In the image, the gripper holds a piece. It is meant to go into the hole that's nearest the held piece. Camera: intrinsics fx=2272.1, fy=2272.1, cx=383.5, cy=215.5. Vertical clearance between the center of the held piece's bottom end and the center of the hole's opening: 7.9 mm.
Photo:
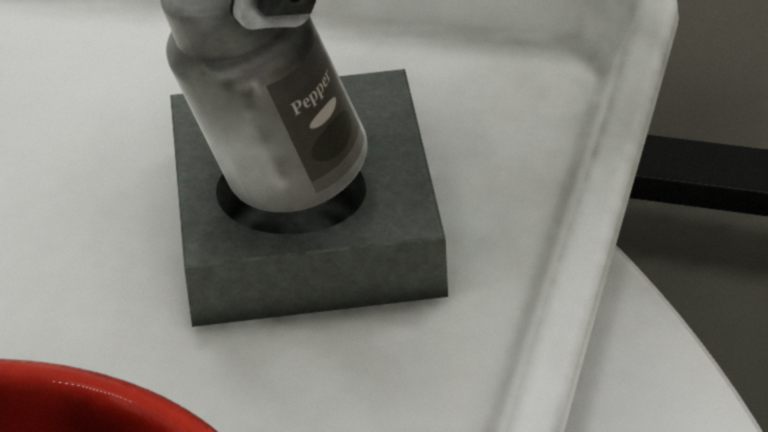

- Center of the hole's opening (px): (291, 188)
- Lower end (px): (298, 162)
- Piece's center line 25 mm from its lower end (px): (271, 100)
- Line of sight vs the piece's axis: 49°
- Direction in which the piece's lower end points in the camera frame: [0.29, 0.68, 0.68]
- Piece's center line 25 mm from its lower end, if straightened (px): (292, 89)
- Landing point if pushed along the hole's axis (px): (300, 184)
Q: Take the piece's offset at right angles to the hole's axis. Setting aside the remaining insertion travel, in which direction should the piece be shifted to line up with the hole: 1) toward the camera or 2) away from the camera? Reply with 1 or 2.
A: 1
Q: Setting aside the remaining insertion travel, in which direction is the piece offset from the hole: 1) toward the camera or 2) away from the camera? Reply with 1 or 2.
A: 2
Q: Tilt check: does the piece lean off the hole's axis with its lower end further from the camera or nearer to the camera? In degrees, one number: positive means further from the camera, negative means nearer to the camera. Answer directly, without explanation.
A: 7
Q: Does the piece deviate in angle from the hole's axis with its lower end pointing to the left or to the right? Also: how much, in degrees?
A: 14° right
